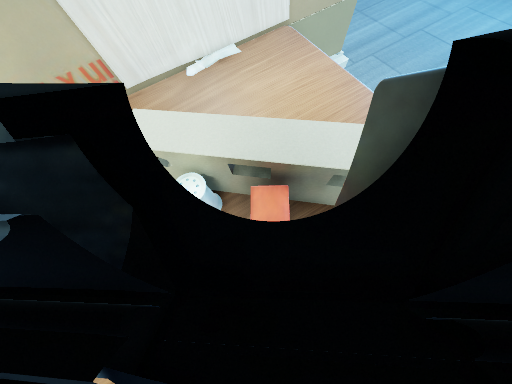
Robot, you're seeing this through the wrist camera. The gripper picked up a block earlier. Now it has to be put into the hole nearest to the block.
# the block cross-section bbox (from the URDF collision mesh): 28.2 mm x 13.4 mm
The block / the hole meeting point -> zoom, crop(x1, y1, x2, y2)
crop(220, 110, 380, 270)
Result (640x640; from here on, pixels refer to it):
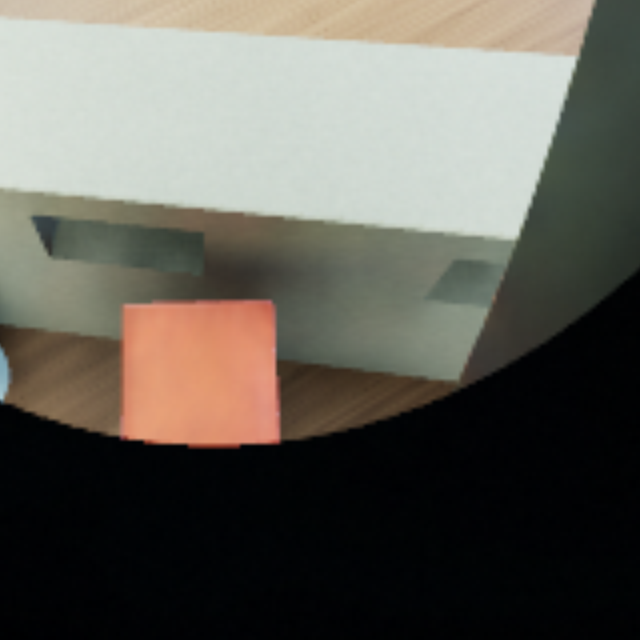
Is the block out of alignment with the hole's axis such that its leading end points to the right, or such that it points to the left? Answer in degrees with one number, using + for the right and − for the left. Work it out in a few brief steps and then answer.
Leading end at x=197, y=308
20 mm back along its center line: x=199, y=411
If it were straight, that would be at x=183, y=407
The difference has a component of 18.0 px to the right
At about 5.31 px/mm, that's 18.0 / 5.31 = 3.4 mm
Its tail end leans asin(3.4 / 20) = 10° that way, so its leading end points to the left
=> -10
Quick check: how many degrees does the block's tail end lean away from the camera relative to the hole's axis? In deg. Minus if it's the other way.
10
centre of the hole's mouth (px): x=120, y=246
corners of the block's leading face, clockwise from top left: x=122, y=303, x=273, y=300, x=266, y=314, x=129, y=316
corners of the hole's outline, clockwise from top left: x=29, y=213, x=204, y=232, x=203, y=275, x=48, y=258
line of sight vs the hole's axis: 63°
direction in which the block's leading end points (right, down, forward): [-0.01, -0.99, 0.17]
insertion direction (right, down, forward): [0.16, -0.93, 0.35]
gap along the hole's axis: 8.7 mm
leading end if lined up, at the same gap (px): x=112, y=286
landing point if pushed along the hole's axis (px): x=203, y=269
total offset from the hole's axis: 17.3 mm
